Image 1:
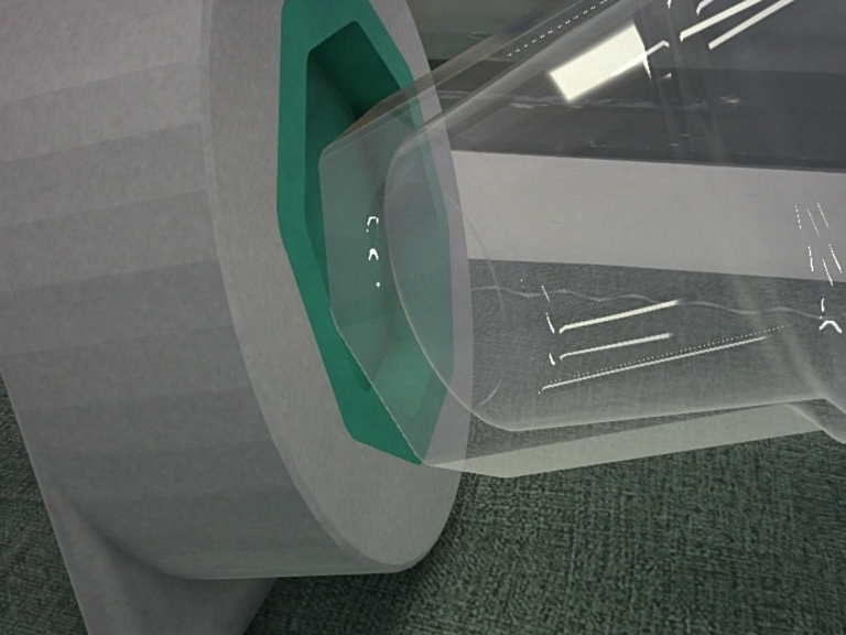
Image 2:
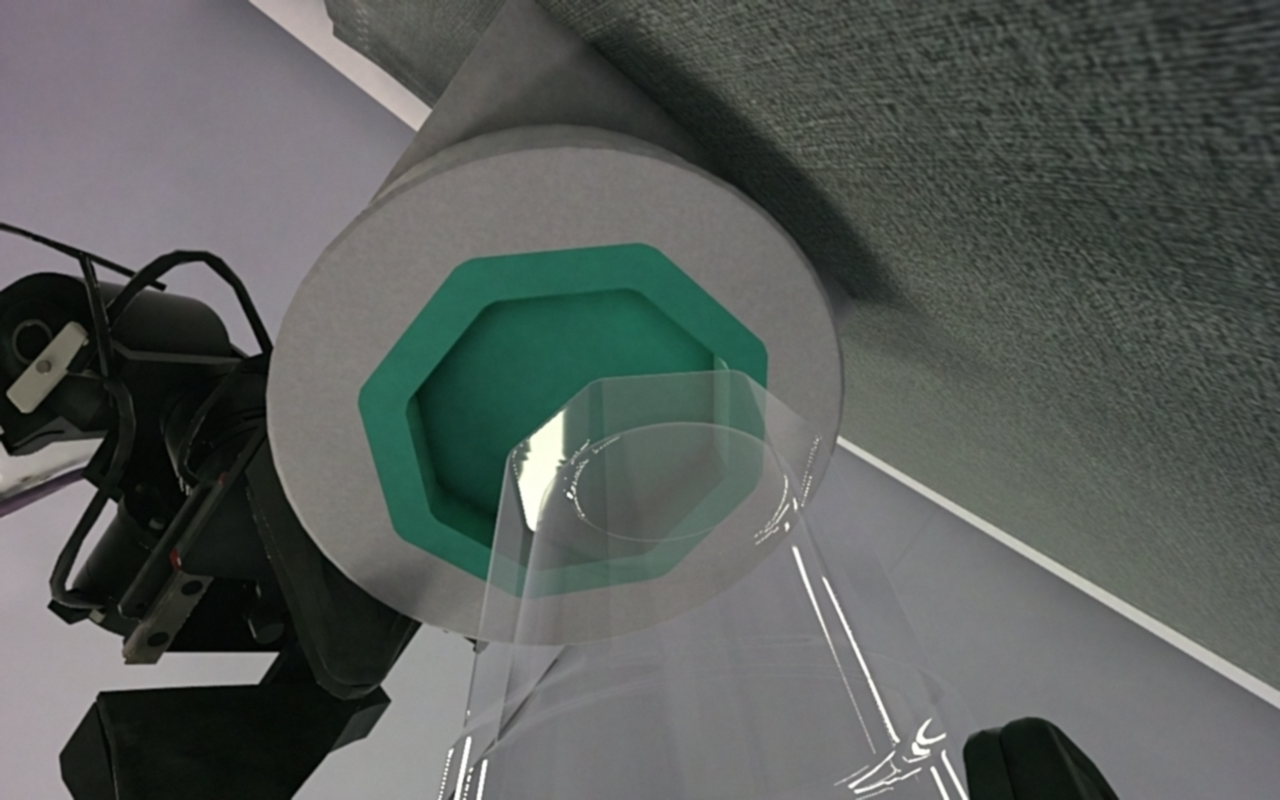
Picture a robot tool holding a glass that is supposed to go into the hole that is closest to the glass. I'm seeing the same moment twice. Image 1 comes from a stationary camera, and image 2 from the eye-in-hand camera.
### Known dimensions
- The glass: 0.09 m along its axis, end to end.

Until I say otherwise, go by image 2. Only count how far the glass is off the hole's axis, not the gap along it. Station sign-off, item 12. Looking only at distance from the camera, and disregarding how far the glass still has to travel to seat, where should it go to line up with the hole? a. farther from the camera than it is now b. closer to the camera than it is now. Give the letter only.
b
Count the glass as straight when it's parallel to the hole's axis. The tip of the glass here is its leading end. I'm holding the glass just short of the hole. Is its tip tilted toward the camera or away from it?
Toward the camera.
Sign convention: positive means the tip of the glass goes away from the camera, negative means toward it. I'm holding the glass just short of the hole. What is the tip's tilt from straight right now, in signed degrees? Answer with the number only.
-15
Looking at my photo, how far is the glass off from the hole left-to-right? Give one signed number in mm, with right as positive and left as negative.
+15.6 mm
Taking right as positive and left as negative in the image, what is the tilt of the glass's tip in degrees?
8°
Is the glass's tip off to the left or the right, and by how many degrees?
The right, 8°
